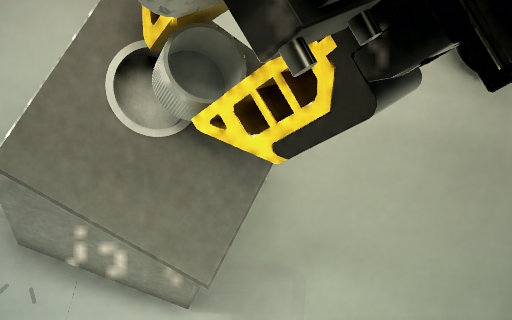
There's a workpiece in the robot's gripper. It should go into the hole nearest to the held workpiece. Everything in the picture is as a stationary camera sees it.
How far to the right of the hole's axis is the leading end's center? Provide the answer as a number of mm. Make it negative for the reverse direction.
9.8
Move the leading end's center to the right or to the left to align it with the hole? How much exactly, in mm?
Left, 9.8 mm
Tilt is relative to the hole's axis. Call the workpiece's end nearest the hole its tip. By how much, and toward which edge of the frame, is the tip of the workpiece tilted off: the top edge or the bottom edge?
8° toward the bottom edge
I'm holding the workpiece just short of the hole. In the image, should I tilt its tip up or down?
Up
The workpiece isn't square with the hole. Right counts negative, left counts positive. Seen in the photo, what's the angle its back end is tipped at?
3°
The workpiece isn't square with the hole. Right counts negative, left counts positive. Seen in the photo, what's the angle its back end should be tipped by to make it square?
-3°
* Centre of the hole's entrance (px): (155, 87)
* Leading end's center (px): (190, 84)
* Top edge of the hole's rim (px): (156, 47)
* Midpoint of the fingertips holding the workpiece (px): (179, 84)
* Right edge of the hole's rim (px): (195, 91)
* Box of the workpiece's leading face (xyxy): [151, 48, 227, 122]
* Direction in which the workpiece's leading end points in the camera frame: [-0.35, 0.24, 0.91]
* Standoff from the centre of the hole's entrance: 9.3 mm
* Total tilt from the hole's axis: 8 degrees
